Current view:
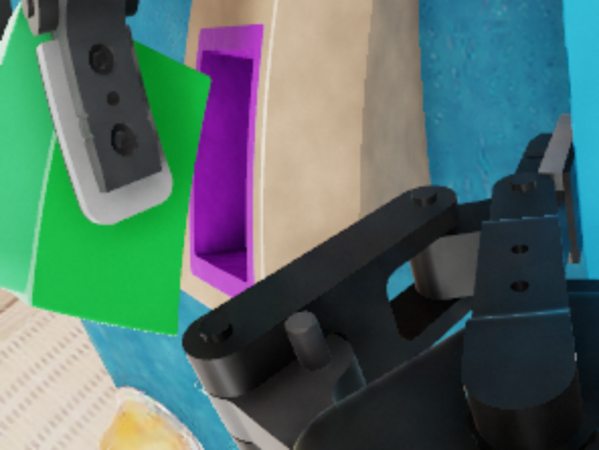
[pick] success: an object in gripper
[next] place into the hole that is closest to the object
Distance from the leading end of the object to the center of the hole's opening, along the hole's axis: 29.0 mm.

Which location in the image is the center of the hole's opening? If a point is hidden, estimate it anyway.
[218, 160]
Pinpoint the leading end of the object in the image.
[165, 203]
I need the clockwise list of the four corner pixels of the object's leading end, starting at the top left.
[165, 96], [212, 76], [178, 337], [133, 320]
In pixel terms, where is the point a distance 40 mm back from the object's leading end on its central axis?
[21, 152]
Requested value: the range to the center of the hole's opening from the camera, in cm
20.0 cm
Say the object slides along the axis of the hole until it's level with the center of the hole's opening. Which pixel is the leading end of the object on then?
[257, 202]
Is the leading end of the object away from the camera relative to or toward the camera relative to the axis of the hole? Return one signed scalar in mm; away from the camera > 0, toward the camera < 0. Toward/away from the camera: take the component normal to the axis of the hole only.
-23
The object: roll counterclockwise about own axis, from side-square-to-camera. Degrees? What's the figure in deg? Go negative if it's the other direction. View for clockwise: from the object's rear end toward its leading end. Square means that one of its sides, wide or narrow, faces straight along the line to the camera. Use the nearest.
7.6
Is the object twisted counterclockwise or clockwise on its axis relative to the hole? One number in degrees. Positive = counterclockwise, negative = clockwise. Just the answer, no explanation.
11.8
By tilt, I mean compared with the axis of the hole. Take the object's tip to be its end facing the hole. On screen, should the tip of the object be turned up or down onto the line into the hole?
up
